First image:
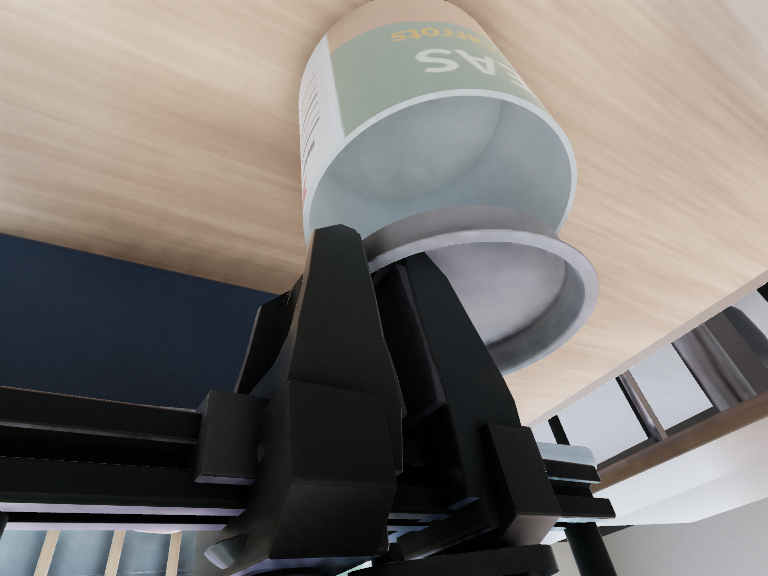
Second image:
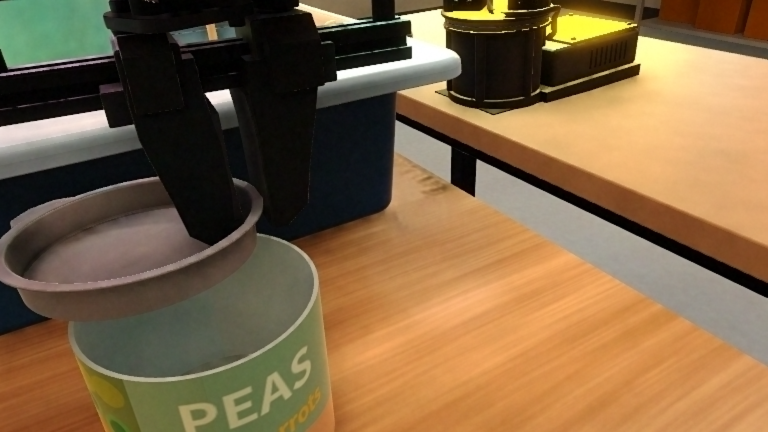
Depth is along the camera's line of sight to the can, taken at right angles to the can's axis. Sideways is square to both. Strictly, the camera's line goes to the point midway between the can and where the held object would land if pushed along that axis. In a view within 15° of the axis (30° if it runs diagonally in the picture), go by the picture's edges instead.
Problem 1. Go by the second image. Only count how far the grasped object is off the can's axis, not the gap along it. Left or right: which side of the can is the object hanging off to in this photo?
left
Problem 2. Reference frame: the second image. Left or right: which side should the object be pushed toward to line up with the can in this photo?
right
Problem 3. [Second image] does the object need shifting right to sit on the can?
yes
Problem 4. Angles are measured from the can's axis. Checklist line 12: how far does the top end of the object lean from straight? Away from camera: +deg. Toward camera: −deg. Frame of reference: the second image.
4.5°
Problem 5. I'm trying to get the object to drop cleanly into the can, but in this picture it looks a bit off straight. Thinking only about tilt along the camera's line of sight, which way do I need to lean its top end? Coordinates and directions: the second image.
Toward the camera
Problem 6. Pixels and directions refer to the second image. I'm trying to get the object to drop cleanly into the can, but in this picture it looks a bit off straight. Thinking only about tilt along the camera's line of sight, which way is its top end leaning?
Away from the camera
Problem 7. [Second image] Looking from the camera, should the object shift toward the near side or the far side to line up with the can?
Near side
